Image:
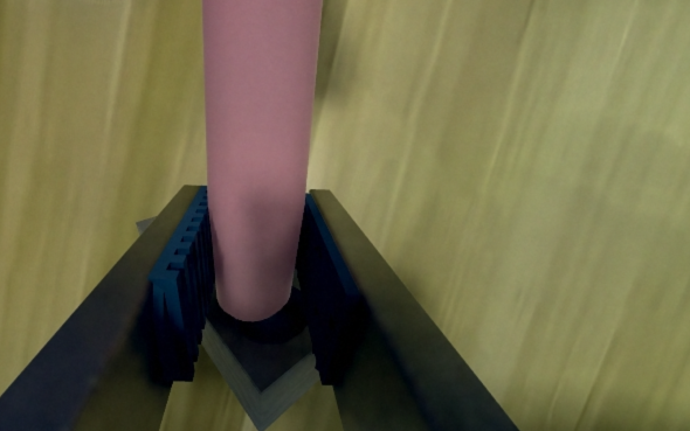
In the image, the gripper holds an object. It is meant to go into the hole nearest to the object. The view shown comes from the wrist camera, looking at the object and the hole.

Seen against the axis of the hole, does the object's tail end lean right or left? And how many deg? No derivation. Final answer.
right, 1°

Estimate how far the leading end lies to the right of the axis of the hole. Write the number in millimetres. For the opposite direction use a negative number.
-6.0

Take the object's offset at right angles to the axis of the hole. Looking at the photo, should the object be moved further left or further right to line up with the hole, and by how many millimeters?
Further right, 6.0 mm

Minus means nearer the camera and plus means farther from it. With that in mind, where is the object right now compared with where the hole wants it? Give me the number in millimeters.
+1.4 mm

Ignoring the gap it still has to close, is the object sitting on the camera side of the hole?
No

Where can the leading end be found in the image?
(254, 298)

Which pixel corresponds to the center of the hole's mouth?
(272, 309)

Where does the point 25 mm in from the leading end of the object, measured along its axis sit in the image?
(255, 234)

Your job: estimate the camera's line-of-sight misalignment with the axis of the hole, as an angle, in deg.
39°

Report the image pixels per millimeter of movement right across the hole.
3.1

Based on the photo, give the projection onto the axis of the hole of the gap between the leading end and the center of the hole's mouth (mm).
3.5 mm

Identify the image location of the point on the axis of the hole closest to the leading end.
(272, 301)

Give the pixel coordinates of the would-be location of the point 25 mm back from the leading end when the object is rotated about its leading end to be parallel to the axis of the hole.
(253, 234)

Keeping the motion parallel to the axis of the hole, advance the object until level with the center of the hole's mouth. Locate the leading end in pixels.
(254, 305)
